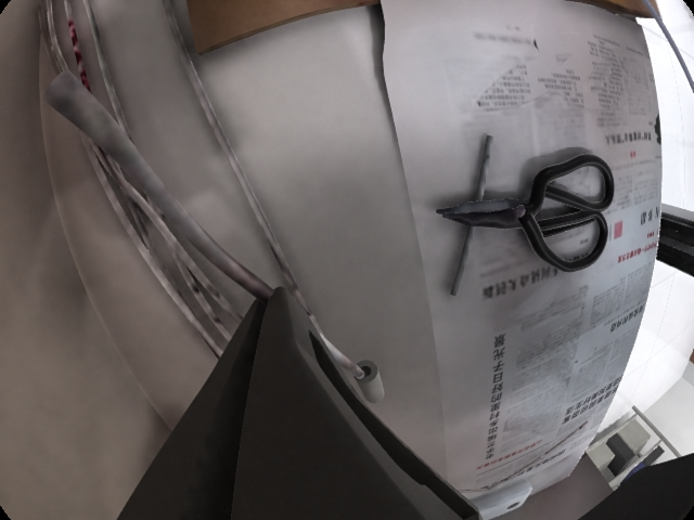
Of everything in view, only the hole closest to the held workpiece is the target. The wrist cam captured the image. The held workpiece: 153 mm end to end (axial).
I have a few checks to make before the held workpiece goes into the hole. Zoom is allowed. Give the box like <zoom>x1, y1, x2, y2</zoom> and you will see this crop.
<zoom>290, 310, 400, 420</zoom>
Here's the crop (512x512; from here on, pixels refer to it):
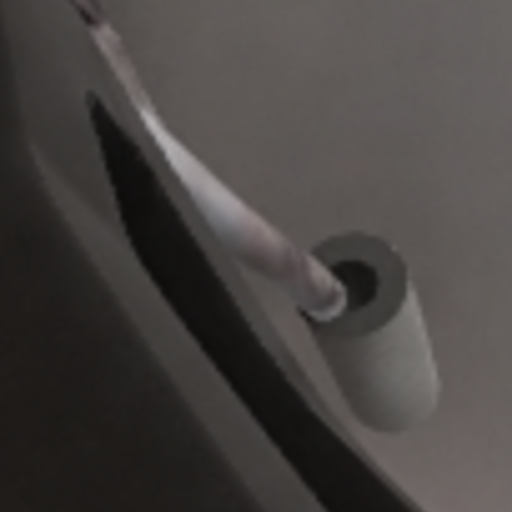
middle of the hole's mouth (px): [350, 284]
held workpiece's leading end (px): [325, 299]
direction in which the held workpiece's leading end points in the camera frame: [0.35, 0.56, 0.75]
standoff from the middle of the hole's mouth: 4.0 mm
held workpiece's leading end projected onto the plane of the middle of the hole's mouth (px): [330, 311]
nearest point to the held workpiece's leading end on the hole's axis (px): [345, 271]
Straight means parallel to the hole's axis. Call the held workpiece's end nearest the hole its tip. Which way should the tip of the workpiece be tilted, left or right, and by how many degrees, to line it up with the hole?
Left, 11 degrees
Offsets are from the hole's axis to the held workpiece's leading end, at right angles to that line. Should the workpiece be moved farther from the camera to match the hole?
Yes
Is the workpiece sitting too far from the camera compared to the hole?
No
